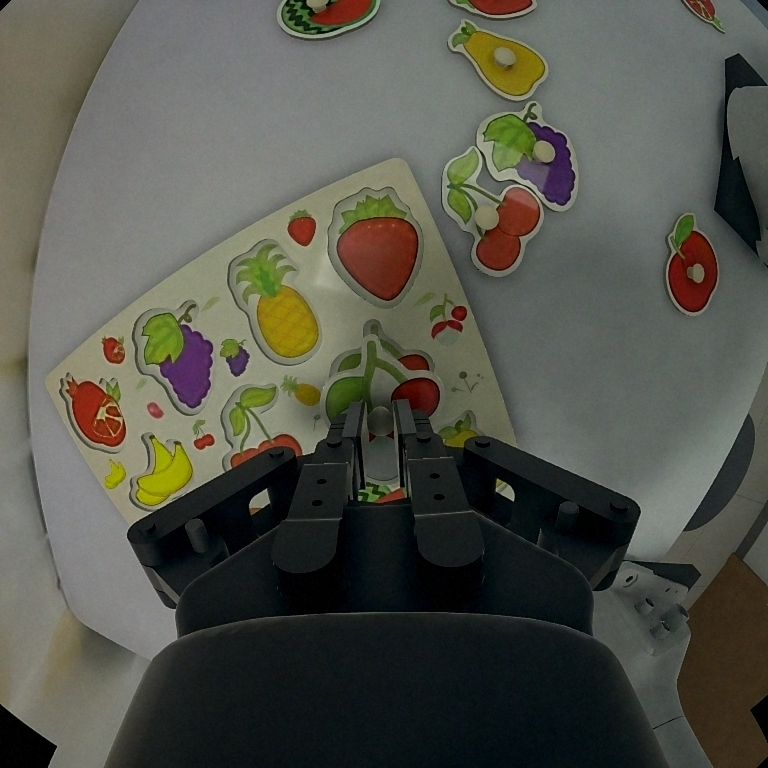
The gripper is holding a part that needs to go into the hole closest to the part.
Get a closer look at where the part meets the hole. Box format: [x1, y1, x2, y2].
[260, 290, 550, 580]
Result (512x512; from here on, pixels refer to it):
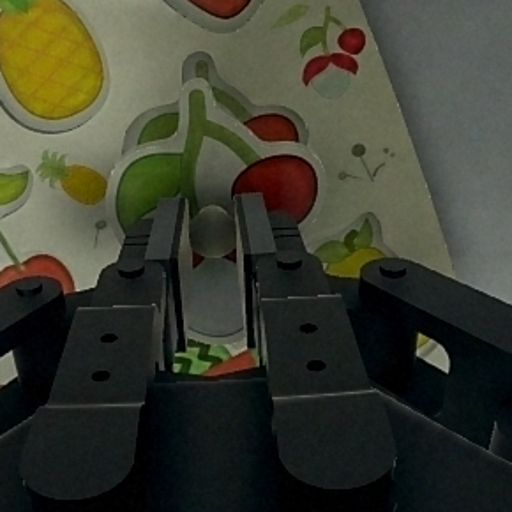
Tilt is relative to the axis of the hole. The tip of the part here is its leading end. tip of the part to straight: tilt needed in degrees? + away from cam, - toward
+7°
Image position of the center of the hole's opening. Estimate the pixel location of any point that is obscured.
[208, 180]
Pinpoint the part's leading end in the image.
[207, 223]
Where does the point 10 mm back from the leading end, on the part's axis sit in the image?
[207, 242]
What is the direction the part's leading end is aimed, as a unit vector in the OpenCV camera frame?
[-0.02, -0.40, 0.92]
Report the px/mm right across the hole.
3.2
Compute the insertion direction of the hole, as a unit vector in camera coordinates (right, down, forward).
[-0.01, -0.29, 0.96]
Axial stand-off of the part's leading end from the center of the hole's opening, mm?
33 mm
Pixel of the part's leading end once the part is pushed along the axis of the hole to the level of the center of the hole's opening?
[208, 183]
